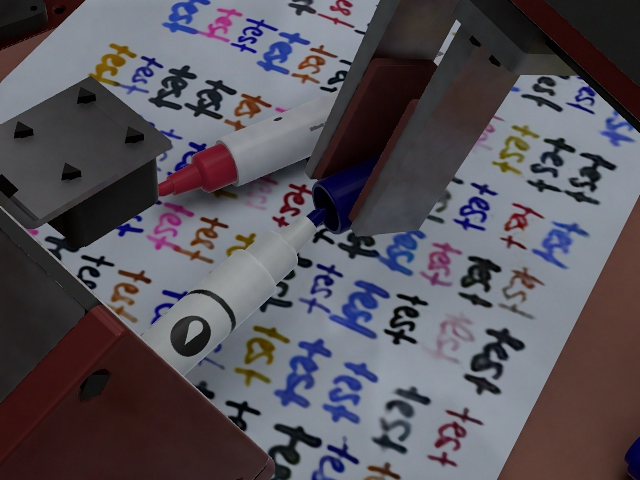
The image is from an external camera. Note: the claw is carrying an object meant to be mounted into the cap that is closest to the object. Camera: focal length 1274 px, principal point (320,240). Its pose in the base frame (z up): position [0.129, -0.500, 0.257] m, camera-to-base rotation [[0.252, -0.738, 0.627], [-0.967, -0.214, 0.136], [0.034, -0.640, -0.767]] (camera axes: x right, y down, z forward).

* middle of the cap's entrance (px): (326,209)
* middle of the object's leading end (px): (326,208)
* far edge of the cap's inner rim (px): (318,212)
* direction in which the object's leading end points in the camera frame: [0.71, -0.64, 0.31]
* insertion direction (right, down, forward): [0.85, -0.39, 0.35]
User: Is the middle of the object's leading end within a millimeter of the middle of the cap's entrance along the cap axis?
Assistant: yes
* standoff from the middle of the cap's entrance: 0.0003 m
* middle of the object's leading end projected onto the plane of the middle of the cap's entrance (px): (327,208)
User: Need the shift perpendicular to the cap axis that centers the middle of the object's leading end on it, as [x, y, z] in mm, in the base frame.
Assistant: [0.4, 0.4, -1.0]
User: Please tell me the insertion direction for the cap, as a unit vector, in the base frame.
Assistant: [0.72, -0.69, 0.01]
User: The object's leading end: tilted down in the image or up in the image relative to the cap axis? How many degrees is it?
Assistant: 16.9° up
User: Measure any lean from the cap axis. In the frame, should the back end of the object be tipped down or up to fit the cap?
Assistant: up
